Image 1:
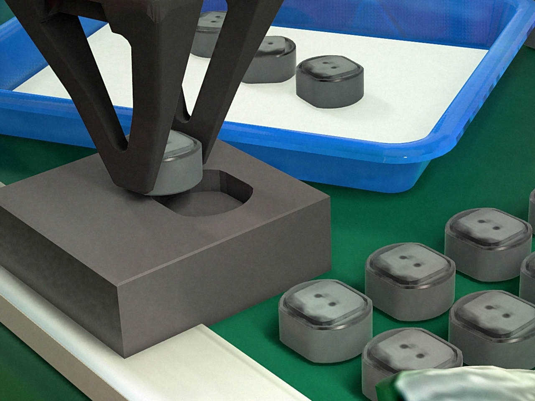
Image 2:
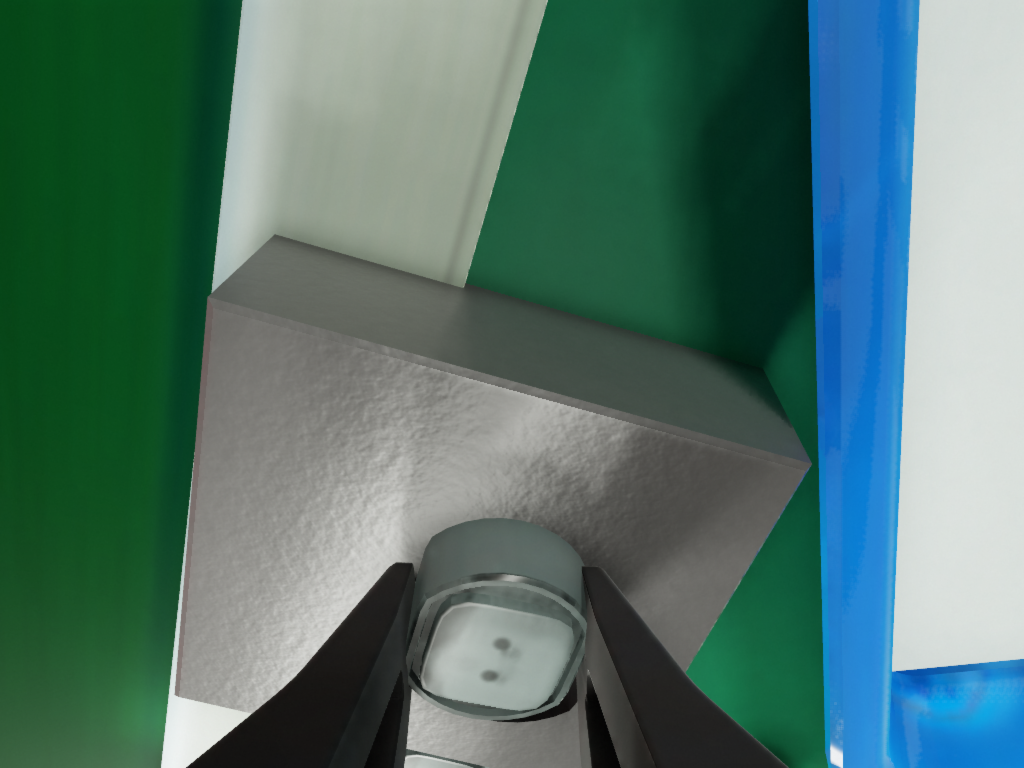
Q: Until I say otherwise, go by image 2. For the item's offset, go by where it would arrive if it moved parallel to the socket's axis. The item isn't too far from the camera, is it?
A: No, it isn't.

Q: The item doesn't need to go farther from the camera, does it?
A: Yes, it does.

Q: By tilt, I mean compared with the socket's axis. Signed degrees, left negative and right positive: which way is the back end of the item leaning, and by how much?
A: +4°

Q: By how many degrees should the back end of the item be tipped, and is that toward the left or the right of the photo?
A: 4°, toward the left.

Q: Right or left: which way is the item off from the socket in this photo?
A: It's off to the left.

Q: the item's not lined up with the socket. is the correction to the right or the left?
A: to the right
